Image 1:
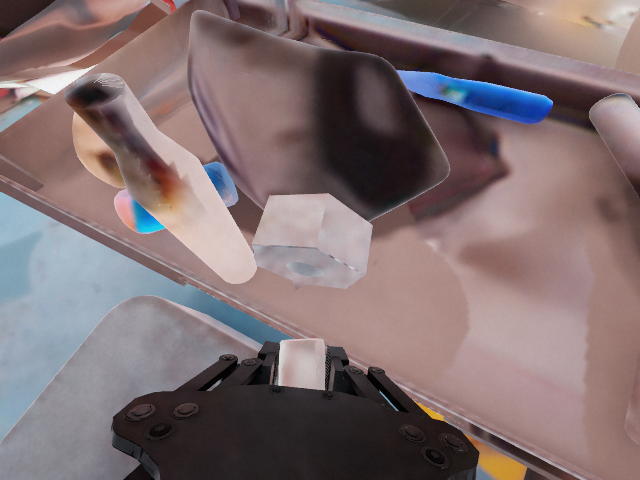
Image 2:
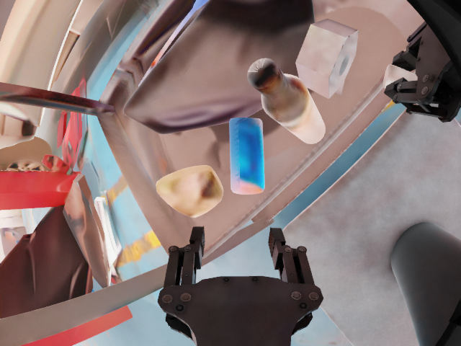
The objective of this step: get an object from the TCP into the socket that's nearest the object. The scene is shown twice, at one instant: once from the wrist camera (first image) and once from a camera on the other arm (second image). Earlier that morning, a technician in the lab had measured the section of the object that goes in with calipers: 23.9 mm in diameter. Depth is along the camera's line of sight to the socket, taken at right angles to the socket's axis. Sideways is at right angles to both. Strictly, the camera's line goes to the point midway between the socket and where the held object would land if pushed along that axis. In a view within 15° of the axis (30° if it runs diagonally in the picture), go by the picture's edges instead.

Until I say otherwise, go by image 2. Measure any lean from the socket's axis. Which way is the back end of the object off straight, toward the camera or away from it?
Away from the camera, by 11°.

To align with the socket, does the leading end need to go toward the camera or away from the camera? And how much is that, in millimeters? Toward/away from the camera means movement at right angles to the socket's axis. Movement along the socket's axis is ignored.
away, 1.4 mm
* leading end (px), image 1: (301, 339)
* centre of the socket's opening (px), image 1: (305, 269)
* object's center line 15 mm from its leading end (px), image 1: (301, 370)
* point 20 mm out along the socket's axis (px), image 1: (297, 301)
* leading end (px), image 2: (386, 75)
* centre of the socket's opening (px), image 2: (344, 64)
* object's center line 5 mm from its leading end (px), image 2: (391, 77)
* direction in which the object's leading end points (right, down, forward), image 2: [-0.87, -0.34, 0.36]
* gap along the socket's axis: 40.3 mm
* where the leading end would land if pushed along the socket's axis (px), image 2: (347, 55)
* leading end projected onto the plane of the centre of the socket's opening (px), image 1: (317, 269)

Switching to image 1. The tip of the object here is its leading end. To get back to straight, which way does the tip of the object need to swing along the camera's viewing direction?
Away from the camera

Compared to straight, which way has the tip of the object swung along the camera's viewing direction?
Toward the camera

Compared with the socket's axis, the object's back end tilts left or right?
right

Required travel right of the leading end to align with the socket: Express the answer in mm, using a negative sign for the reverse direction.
-7.4

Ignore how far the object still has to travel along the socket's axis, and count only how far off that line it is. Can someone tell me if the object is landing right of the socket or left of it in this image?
It's landing right of it.
